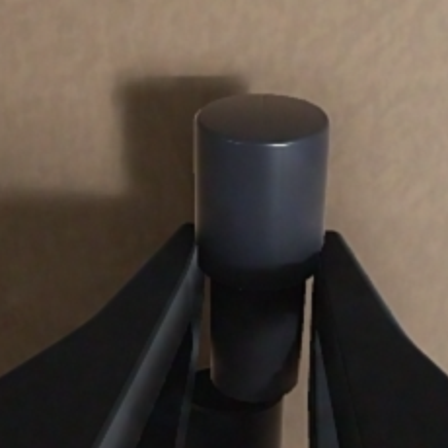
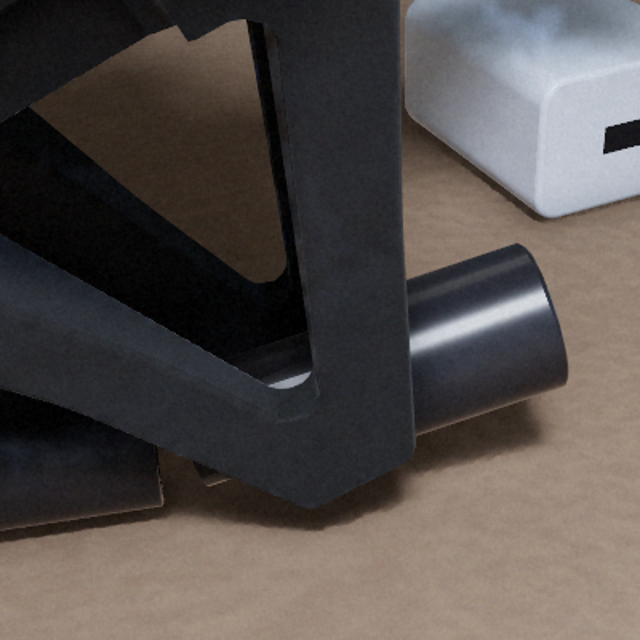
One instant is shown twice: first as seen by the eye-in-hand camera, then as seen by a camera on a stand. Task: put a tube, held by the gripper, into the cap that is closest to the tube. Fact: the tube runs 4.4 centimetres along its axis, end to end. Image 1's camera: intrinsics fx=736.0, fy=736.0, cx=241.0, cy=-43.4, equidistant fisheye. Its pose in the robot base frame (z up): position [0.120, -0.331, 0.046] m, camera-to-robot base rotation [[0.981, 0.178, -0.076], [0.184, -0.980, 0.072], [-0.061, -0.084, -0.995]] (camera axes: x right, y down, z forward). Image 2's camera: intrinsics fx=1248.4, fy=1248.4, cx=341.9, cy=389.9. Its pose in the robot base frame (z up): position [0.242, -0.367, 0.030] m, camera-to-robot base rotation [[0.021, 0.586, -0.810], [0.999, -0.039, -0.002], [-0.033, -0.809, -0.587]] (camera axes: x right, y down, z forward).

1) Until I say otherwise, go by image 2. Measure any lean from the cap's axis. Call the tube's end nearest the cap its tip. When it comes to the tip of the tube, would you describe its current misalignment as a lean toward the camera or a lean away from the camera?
Away
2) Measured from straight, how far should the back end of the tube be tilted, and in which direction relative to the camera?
9.1°, away from the camera
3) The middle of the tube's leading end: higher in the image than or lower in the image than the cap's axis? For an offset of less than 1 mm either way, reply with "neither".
neither
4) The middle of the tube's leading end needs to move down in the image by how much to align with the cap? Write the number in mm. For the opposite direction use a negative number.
0
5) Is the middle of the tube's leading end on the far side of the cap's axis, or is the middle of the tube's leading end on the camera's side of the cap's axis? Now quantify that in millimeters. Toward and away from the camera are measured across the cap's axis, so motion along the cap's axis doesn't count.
5 mm to the camera's side
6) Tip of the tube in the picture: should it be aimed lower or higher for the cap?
higher
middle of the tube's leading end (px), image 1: (255, 373)
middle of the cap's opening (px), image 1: (228, 387)
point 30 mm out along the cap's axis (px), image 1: (230, 212)
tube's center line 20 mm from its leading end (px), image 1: (258, 268)
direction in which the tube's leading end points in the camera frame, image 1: [-0.02, 0.99, 0.15]
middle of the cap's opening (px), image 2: (153, 433)
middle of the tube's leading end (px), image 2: (190, 431)
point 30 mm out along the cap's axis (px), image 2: (396, 398)
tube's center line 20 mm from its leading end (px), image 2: (352, 377)
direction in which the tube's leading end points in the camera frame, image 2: [-0.95, 0.32, 0.02]
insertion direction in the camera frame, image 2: [-0.98, 0.14, -0.14]
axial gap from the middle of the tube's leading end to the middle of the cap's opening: 4 mm
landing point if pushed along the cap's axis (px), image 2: (153, 436)
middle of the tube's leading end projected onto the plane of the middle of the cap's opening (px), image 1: (254, 396)
